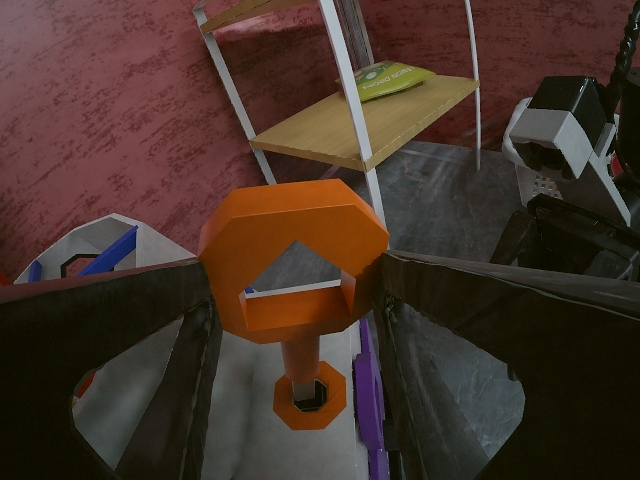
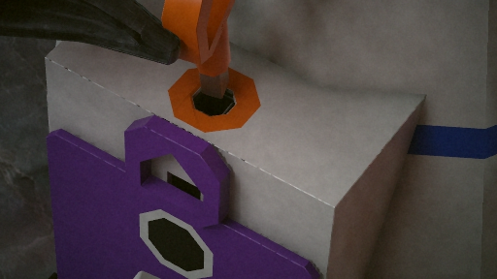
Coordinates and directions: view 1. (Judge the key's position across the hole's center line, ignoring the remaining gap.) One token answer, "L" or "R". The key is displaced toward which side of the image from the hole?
L

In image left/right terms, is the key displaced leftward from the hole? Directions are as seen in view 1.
Yes

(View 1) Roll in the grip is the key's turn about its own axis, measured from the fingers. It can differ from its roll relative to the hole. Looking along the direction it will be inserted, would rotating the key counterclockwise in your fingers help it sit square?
No

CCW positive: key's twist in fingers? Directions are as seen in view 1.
+9°

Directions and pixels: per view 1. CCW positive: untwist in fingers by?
-9°

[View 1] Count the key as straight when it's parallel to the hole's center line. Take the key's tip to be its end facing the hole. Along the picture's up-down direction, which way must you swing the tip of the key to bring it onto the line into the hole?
Upward

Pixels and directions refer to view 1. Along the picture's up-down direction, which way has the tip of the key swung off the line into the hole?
Downward

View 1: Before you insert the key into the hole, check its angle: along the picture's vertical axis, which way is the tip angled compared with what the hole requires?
Down

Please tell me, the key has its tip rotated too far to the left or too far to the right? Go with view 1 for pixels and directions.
Too far to the left.

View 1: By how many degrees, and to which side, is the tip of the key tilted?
15° to the left

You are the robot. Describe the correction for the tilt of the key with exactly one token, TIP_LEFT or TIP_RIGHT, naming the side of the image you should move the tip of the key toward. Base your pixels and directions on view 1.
TIP_RIGHT
